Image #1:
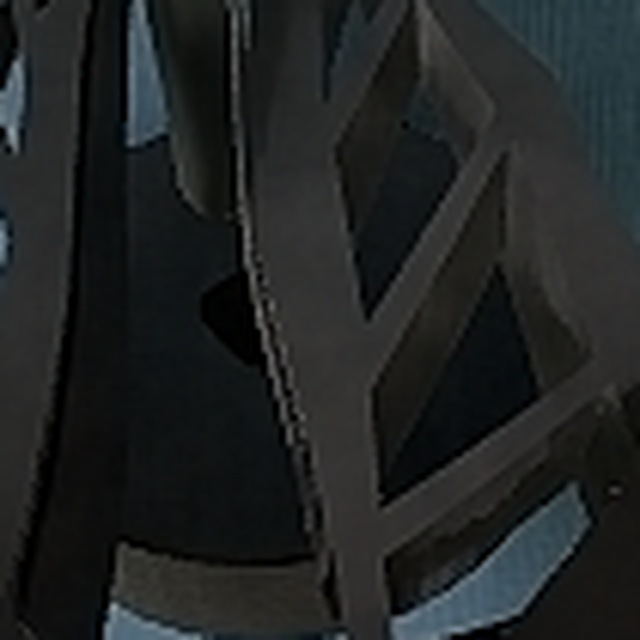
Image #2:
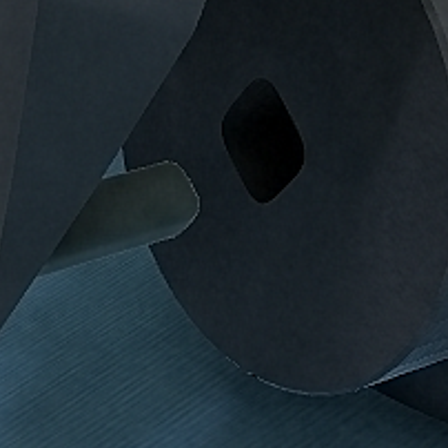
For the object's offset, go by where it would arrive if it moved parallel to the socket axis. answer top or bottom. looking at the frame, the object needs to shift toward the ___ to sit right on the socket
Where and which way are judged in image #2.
top
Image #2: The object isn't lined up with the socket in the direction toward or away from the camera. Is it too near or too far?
Too near
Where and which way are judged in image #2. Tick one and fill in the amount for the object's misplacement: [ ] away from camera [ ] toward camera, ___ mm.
Toward camera, 2.1 mm
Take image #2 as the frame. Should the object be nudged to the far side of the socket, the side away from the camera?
Yes
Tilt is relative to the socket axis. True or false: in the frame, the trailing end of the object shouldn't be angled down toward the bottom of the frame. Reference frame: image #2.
True
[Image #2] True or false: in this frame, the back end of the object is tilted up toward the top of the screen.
False
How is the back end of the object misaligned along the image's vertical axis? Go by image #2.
Tilted down
